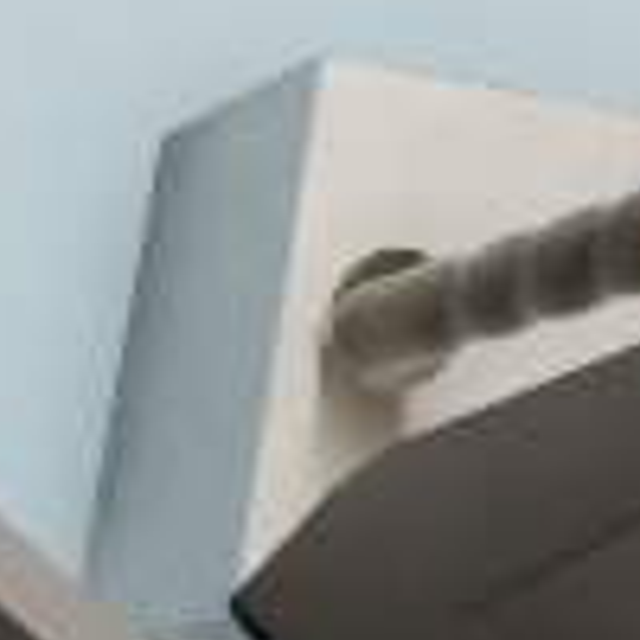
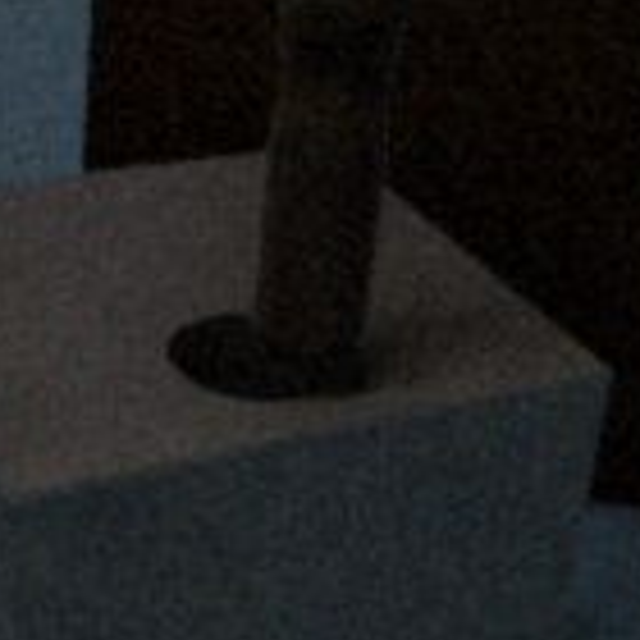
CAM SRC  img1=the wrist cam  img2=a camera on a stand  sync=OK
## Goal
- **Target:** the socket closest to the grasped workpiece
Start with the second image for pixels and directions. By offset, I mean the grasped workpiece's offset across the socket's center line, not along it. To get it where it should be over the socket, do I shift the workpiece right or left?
left
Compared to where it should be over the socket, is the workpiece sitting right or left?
right
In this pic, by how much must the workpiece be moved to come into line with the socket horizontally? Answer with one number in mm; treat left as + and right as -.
+3.1 mm
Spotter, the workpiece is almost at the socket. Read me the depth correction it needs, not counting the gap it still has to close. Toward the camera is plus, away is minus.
-1.8 mm
